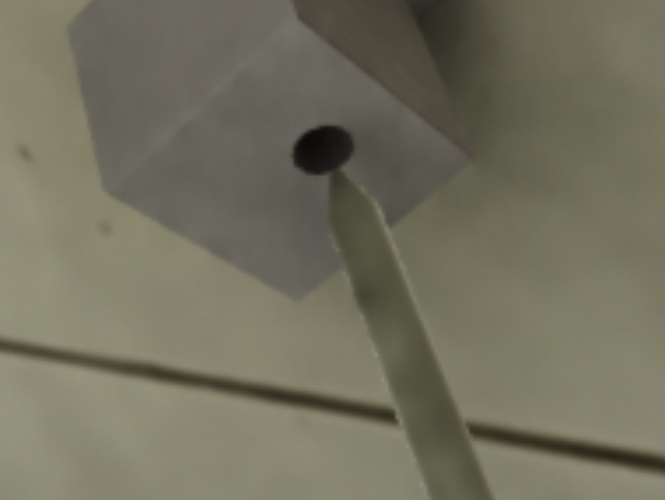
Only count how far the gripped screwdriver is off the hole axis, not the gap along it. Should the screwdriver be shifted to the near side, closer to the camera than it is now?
No
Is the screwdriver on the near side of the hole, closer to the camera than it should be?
Yes
